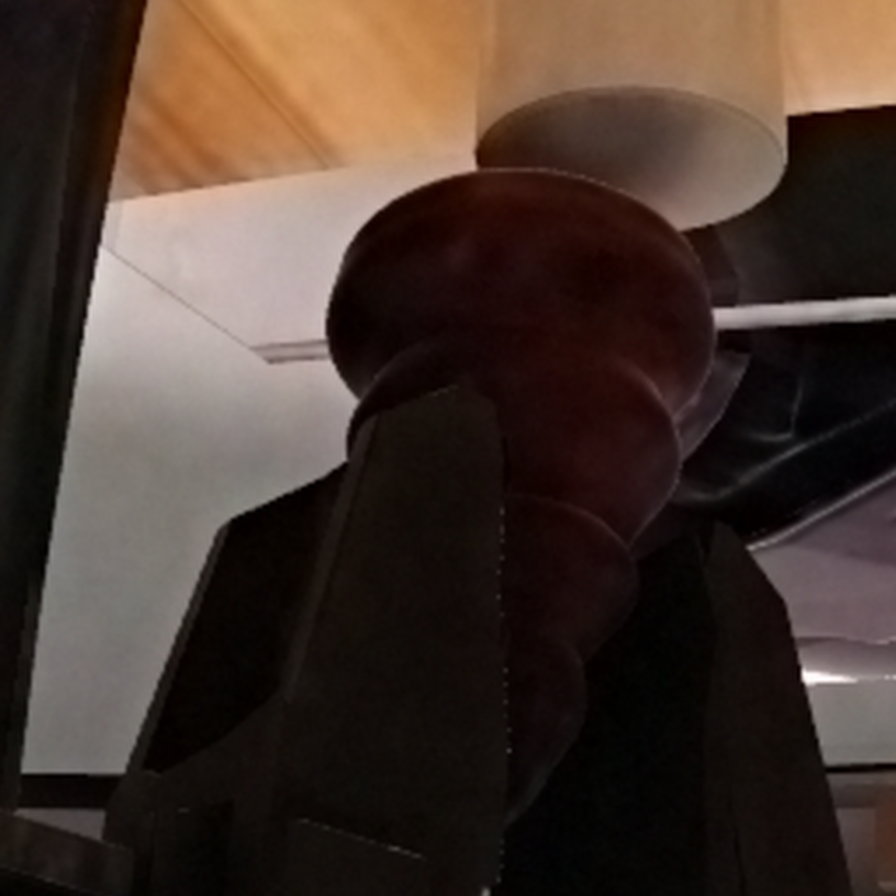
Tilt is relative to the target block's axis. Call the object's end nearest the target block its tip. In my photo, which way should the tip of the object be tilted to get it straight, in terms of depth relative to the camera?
Toward the camera

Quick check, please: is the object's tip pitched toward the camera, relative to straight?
No

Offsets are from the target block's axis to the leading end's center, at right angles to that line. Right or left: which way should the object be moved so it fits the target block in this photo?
right
